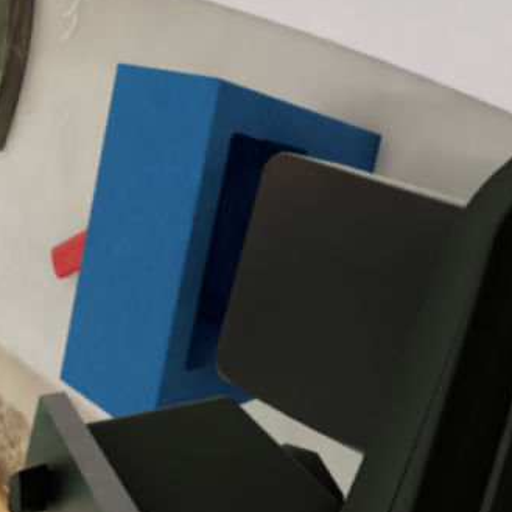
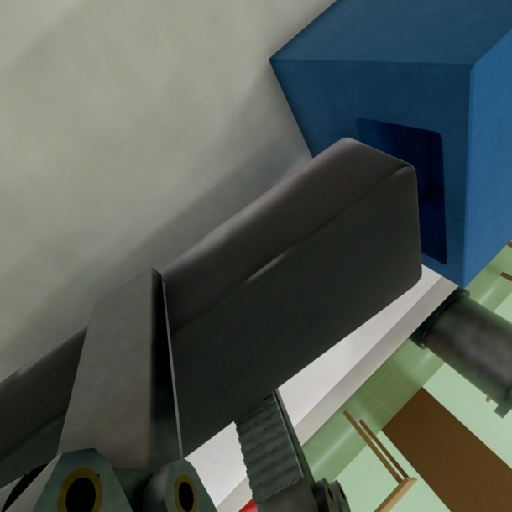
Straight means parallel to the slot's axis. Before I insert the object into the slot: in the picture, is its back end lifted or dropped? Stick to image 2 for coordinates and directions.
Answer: Lifted

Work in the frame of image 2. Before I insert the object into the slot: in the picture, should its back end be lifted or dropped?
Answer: Dropped
